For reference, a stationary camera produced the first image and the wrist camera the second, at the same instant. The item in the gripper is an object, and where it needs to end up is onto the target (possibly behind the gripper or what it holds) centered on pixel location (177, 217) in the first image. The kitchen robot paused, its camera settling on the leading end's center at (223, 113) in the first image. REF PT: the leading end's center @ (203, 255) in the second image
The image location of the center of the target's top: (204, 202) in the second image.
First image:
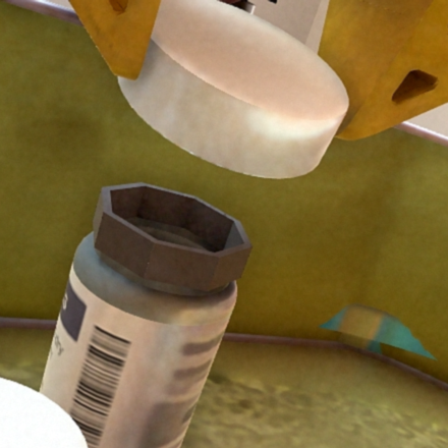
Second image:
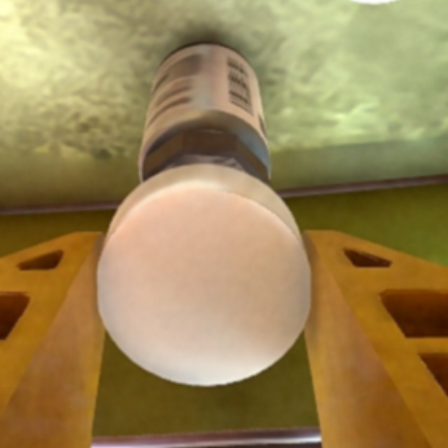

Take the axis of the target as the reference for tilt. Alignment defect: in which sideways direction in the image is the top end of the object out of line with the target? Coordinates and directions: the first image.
Right
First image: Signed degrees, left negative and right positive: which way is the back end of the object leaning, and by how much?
+4°
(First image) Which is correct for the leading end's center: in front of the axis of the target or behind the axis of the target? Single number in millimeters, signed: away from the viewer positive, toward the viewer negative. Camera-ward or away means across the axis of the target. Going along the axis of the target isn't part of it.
-5
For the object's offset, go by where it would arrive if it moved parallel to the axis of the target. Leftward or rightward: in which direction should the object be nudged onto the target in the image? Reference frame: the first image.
Leftward
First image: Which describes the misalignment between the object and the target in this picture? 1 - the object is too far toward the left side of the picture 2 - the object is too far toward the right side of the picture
2
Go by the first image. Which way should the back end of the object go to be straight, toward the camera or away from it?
Away from the camera, by 14°.
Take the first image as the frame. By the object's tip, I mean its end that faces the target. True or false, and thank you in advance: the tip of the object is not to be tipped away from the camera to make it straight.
True
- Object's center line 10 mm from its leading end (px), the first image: (248, 54)
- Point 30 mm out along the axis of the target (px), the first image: (233, 46)
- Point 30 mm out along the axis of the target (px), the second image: (202, 325)
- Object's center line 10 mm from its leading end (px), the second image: (203, 290)
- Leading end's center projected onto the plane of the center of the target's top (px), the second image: (204, 179)
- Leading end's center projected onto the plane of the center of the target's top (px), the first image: (184, 231)
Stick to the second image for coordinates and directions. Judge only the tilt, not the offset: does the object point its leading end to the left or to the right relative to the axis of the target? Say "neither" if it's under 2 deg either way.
neither
